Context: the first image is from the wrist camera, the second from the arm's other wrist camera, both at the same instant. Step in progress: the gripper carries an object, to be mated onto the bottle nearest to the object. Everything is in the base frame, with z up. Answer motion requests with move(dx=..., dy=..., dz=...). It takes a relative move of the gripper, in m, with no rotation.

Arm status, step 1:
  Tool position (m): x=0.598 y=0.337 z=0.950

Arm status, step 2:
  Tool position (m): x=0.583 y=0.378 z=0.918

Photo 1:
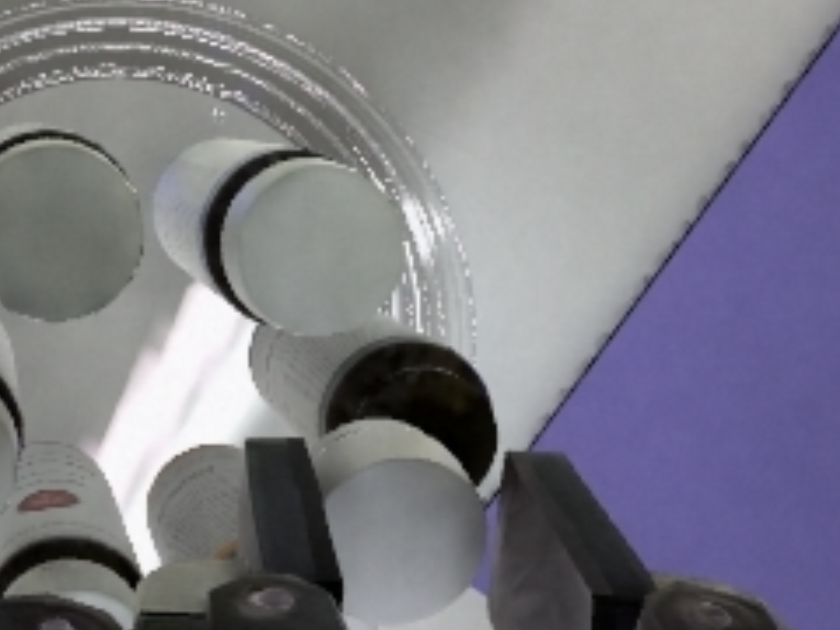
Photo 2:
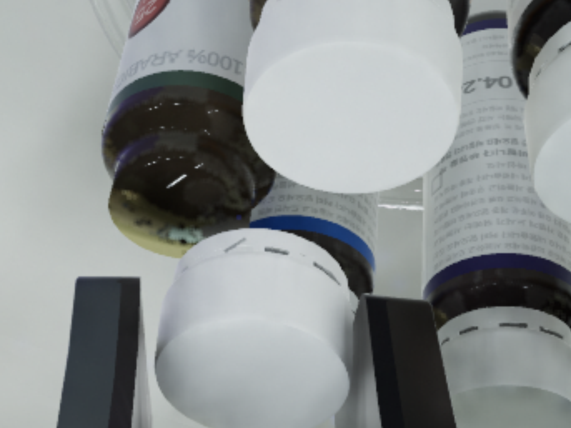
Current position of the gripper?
x=0.583 y=0.378 z=0.918
